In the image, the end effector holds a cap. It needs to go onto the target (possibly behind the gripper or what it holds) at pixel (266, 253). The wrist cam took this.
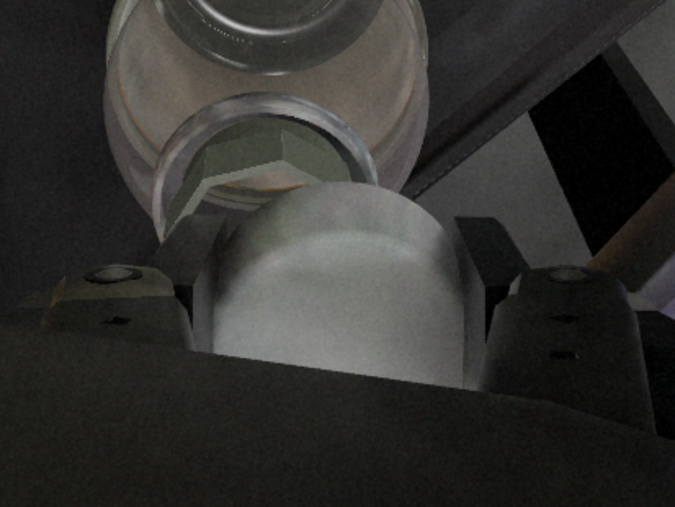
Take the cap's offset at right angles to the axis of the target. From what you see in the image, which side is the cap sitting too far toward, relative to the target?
The right
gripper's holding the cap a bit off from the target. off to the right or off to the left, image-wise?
to the right
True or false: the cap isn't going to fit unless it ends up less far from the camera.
True
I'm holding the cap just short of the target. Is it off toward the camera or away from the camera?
It's off away from the camera.
